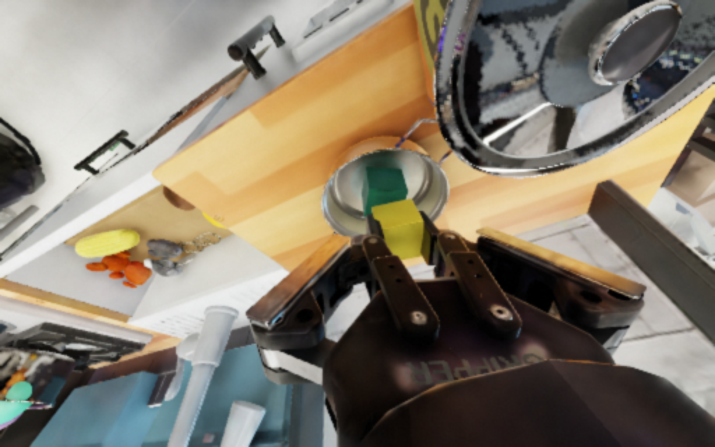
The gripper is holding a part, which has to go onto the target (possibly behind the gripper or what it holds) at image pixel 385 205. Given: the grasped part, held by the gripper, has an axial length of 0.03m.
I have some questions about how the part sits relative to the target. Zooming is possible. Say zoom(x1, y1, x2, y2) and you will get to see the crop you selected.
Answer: zoom(320, 150, 460, 290)
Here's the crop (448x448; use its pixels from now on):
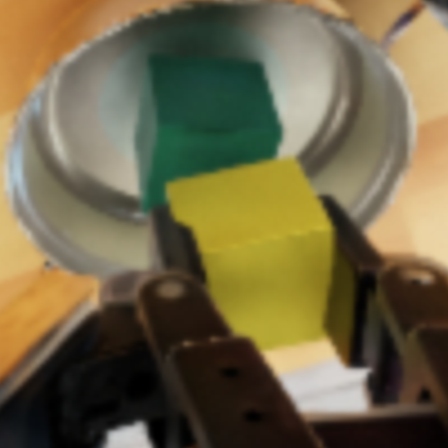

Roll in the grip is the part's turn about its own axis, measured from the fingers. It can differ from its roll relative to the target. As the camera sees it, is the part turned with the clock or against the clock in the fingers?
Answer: against

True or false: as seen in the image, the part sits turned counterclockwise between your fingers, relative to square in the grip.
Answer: True

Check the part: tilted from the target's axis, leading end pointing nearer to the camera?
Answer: No

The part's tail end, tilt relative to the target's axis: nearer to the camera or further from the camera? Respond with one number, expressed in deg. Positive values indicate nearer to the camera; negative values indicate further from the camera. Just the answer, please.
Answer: 13.2

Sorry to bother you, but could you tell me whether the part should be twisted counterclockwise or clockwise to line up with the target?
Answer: Clockwise

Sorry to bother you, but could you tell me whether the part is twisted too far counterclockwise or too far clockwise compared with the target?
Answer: Counterclockwise

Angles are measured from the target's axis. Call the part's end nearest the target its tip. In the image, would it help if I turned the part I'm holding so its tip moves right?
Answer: Yes

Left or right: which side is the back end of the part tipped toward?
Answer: Right

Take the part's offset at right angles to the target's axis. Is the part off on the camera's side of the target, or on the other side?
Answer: the other side
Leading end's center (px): (237, 220)
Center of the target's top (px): (210, 177)
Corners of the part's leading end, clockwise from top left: (164, 181), (293, 153), (303, 256), (185, 281)
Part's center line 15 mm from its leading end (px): (250, 258)
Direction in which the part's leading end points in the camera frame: [-0.07, -0.56, 0.83]
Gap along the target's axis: 14 mm
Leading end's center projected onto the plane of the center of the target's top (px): (228, 180)
